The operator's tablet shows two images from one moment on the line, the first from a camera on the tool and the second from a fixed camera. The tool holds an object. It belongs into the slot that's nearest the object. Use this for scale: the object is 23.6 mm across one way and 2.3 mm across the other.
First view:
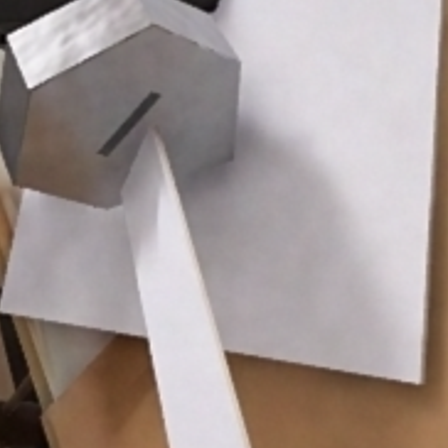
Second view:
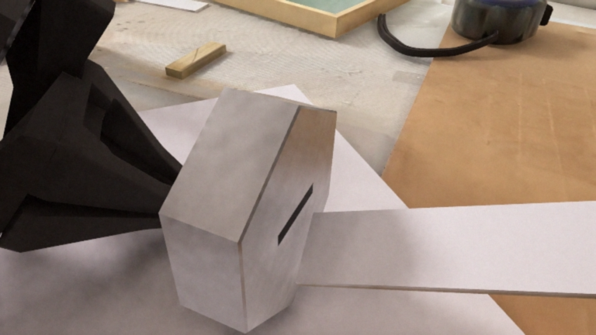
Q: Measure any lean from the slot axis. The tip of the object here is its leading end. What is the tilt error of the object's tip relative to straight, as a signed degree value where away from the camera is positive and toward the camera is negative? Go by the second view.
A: +13°

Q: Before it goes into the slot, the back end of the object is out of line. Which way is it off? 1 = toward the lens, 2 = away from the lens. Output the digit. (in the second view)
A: 1

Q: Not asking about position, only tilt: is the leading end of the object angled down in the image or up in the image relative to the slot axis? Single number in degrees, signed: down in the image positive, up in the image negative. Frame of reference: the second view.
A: 18

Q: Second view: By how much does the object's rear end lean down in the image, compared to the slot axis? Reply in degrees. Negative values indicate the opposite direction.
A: -18

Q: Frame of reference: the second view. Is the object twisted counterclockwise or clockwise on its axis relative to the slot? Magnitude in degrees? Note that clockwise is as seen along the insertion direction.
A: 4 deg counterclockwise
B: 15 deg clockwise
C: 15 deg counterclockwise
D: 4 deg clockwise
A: C

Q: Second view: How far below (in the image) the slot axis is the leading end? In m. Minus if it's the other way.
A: 0.009

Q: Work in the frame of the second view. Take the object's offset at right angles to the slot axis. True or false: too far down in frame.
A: True

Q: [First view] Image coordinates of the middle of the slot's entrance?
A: (129, 124)

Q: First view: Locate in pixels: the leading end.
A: (139, 159)

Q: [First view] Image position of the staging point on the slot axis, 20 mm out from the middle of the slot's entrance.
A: (155, 176)

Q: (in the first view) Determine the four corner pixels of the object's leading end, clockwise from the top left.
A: (150, 123), (158, 126), (127, 194), (120, 192)

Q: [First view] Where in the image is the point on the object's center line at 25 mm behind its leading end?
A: (151, 210)

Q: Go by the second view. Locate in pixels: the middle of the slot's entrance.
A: (296, 212)

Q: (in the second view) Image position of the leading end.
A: (306, 247)

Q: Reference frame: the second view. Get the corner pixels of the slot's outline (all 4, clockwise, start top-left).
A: (313, 182), (312, 192), (278, 246), (278, 235)

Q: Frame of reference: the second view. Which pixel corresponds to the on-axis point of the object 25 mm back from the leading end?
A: (389, 247)

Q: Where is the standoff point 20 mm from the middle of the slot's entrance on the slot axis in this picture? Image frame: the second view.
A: (359, 233)

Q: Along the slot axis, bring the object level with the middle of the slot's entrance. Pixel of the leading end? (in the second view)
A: (287, 240)

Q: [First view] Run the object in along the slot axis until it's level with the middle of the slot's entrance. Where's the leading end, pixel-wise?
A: (131, 144)

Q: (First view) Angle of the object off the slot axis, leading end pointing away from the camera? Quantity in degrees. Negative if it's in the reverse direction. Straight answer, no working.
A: 21

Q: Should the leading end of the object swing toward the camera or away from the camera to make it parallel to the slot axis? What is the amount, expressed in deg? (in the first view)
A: Toward, 21 deg
